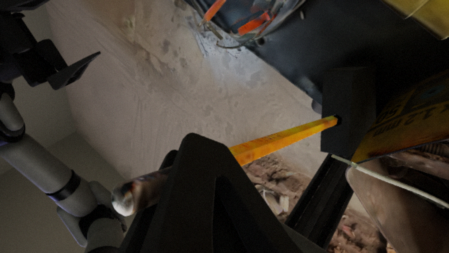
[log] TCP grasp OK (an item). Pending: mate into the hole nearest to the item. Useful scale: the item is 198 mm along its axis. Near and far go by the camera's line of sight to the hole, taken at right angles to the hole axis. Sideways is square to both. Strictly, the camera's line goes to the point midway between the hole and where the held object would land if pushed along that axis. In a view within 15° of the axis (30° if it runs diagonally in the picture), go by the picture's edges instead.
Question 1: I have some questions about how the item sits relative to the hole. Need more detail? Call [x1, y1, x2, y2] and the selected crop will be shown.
[280, 70, 380, 170]
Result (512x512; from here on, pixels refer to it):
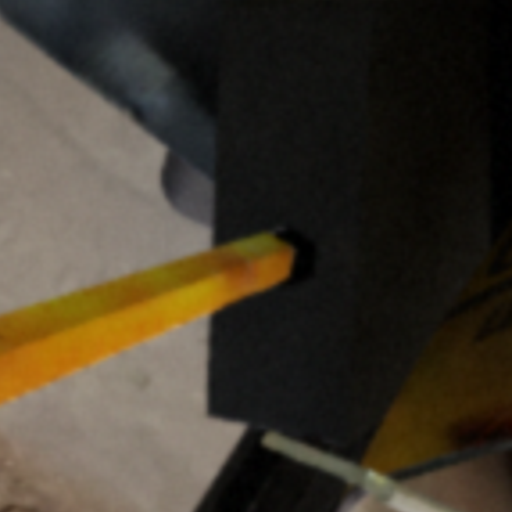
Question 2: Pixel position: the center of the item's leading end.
(291, 250)
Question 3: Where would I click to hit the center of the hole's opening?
(286, 257)
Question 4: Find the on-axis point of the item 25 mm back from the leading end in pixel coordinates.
(250, 265)
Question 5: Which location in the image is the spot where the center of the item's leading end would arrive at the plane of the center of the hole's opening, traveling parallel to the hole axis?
(315, 238)
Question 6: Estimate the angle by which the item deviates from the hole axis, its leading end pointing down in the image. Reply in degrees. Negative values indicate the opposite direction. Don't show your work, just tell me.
1.2
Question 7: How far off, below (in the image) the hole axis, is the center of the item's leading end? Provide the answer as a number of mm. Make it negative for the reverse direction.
-0.6
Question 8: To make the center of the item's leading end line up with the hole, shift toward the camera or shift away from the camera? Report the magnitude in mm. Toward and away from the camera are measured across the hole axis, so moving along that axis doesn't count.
5.7 mm away
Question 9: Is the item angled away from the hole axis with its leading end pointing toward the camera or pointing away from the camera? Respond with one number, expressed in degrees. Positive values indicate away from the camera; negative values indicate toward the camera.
12.2
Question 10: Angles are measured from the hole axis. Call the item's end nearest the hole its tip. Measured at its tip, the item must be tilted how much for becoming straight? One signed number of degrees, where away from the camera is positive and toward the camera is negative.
-12.2°
